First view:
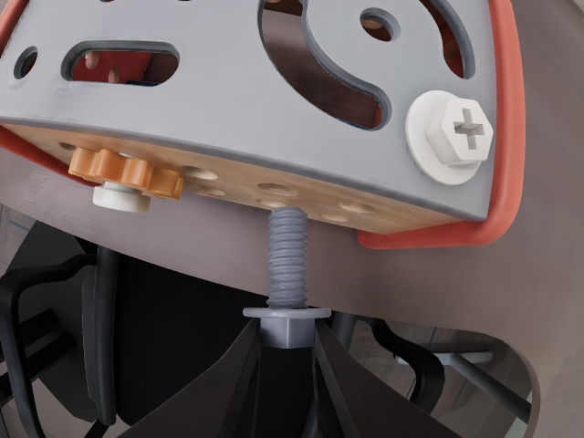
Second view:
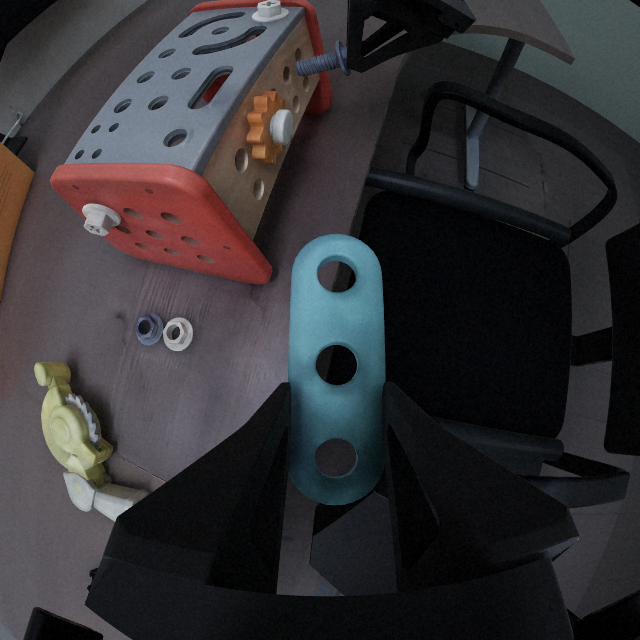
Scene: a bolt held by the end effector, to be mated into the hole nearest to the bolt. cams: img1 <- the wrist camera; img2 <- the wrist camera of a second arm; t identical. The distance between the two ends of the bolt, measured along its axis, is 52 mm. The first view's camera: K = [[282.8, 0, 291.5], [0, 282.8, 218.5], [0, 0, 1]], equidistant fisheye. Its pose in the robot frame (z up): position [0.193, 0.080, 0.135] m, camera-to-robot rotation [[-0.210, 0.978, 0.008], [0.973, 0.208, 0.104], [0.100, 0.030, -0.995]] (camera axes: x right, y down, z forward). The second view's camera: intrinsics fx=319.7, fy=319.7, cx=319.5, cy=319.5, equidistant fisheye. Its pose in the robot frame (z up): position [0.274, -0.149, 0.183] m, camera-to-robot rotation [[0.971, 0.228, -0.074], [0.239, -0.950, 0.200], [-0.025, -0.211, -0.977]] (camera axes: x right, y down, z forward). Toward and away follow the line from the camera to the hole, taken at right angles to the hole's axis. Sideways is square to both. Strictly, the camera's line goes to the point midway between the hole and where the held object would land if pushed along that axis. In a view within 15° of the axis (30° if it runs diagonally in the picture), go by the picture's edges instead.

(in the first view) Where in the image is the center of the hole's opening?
(278, 189)
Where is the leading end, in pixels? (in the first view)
(289, 211)
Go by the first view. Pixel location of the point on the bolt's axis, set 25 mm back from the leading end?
(288, 273)
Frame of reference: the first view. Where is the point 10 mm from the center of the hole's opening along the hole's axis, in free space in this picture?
(273, 212)
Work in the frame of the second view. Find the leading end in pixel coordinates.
(297, 69)
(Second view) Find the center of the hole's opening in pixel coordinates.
(287, 75)
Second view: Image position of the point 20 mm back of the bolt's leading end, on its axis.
(320, 63)
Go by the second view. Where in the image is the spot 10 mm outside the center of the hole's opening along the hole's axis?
(298, 74)
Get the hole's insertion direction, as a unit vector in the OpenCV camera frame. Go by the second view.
[-0.95, -0.19, 0.23]
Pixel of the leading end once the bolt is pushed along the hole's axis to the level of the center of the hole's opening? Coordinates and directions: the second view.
(288, 69)
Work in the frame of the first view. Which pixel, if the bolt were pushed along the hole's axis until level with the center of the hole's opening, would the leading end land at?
(293, 191)
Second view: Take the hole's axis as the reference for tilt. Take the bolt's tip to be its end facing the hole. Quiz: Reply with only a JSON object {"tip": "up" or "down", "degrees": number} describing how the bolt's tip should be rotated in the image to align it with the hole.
{"tip": "up", "degrees": 13}
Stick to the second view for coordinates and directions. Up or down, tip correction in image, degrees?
Up 13°
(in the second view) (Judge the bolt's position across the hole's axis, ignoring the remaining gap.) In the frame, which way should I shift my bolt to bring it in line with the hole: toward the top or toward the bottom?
bottom
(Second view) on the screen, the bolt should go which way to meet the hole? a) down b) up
a
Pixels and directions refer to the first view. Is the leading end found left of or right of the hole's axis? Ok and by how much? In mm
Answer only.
6.2 mm right
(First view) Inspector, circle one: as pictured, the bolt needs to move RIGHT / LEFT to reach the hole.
Left
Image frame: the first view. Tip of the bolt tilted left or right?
Left
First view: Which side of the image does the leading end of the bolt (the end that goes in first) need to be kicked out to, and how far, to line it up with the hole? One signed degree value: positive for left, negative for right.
-10°
